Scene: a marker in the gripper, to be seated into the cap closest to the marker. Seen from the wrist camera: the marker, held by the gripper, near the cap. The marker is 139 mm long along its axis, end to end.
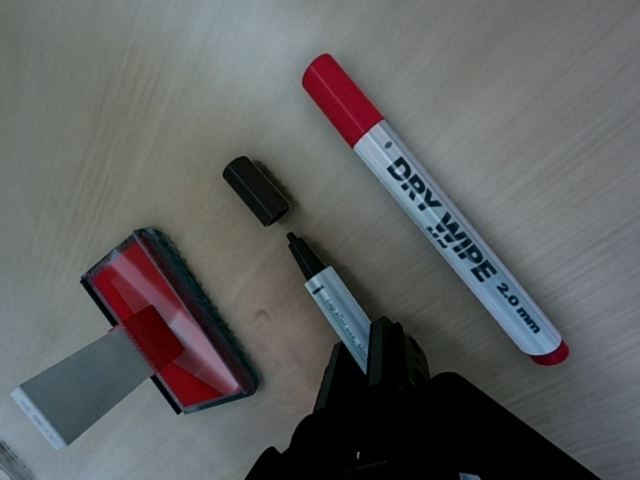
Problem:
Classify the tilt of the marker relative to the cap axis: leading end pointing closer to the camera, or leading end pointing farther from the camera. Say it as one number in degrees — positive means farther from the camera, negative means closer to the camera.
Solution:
11
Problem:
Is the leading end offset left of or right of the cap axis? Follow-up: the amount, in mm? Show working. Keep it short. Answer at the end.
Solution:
Leading end at (289, 233), cap at (278, 216)
Gap along the axis ≈ 9.3 mm
Pushed straight in, it lands at (276, 219)
Its miss has a component of 3.5 px left
Scale that way ≈ 2.06 px/mm
Offset = 3.5 / 2.06 = 1.7 mm
Final answer: 1.7 mm left
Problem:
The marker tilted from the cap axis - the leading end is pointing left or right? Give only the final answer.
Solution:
Right
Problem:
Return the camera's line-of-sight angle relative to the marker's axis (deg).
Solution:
74
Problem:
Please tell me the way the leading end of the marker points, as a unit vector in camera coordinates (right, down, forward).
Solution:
[-0.57, -0.80, 0.18]
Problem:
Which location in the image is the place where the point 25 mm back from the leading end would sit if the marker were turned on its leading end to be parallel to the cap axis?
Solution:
(322, 271)
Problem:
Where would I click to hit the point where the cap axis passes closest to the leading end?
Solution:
(291, 230)
